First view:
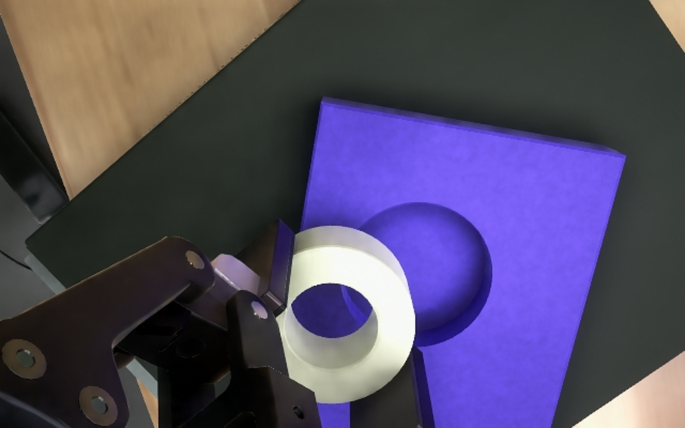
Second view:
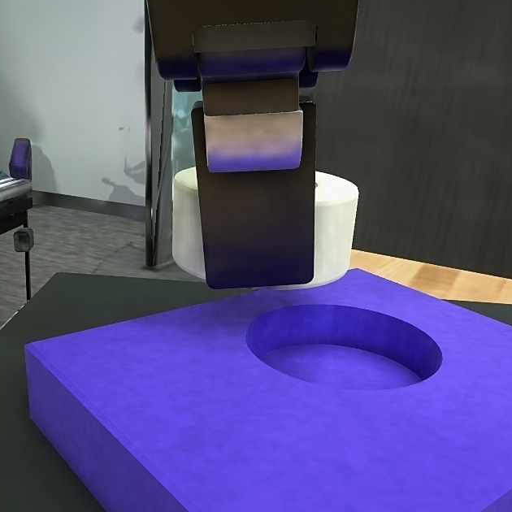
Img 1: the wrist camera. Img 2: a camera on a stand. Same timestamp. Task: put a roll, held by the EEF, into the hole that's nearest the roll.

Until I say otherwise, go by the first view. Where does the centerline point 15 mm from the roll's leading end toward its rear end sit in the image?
(331, 320)
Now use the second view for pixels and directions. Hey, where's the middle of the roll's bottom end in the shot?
(260, 259)
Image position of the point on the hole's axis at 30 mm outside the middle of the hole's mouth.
(358, 216)
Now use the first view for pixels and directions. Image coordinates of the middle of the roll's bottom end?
(332, 299)
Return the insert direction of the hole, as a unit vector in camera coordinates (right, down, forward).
[0.01, -0.25, 0.97]
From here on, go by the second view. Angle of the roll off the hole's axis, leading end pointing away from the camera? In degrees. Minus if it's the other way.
0
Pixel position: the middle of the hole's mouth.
(342, 340)
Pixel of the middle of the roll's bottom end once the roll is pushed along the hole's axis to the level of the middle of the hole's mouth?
(257, 311)
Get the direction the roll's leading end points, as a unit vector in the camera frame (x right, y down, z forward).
[-0.07, 0.92, 0.38]
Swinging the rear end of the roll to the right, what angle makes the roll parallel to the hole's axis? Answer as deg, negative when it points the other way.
0
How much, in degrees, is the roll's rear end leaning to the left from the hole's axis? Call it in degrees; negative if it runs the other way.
0
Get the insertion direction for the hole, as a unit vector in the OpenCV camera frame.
[-0.06, 0.93, 0.37]
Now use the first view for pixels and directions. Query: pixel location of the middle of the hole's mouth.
(416, 276)
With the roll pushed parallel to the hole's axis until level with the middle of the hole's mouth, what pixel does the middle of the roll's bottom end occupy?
(333, 282)
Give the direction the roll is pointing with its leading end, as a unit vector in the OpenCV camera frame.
[0.01, -0.25, 0.97]
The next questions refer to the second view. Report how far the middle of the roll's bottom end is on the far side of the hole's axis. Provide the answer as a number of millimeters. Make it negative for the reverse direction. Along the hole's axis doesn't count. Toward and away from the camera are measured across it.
12.7
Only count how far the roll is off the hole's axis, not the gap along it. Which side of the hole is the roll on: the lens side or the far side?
the far side
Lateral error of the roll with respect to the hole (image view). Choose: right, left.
Left
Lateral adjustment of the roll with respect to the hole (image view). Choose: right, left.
Right
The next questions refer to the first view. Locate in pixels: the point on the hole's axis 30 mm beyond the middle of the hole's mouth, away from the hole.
(426, 315)
